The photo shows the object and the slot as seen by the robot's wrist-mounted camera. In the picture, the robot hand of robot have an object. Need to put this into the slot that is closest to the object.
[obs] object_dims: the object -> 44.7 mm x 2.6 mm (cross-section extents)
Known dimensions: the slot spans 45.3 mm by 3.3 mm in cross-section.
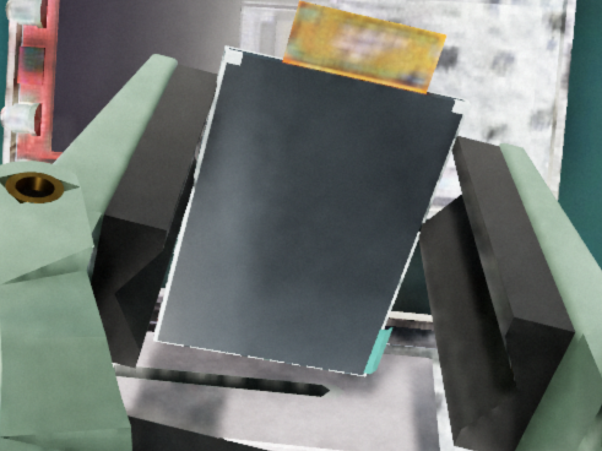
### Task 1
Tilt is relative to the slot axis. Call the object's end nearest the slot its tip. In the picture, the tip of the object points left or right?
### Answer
left
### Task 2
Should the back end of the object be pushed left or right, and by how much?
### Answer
Left, 13°
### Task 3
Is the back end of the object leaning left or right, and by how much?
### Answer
Right, 13°
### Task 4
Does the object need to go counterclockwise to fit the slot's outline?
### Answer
No
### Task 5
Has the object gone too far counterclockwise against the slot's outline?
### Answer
Yes
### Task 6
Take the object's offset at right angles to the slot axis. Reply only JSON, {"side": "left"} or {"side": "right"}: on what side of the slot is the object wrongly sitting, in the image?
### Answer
{"side": "right"}
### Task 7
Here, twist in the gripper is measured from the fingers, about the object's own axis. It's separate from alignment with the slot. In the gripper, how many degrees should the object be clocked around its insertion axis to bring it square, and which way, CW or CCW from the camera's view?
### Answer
7° CW
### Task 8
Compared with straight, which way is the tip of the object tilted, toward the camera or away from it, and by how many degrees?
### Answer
Toward the camera, 5°
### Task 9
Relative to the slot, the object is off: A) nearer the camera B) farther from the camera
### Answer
A
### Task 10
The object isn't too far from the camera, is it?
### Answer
No, it isn't.
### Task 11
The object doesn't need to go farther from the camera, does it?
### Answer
Yes, it does.
